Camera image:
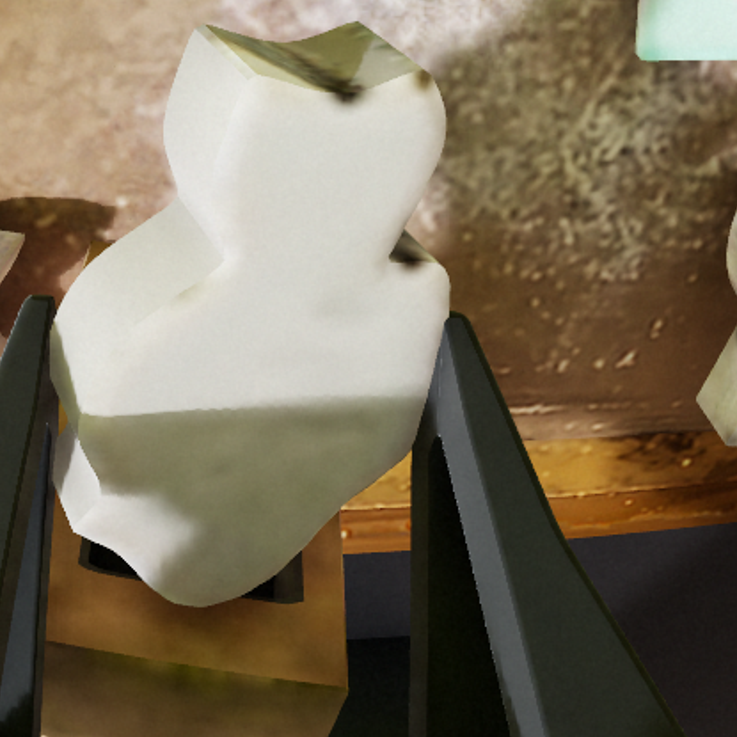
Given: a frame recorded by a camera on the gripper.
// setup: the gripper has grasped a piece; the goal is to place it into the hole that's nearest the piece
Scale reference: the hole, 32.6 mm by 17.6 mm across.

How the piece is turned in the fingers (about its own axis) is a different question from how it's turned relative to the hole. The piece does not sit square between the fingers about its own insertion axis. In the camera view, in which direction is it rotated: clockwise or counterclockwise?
Counterclockwise
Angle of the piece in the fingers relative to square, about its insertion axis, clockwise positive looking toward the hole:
-20°
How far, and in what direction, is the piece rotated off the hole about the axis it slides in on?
25 degrees counterclockwise
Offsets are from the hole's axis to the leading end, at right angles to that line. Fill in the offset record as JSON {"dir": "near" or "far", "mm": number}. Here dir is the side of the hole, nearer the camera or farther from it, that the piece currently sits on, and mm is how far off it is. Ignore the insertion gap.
{"dir": "near", "mm": 10}
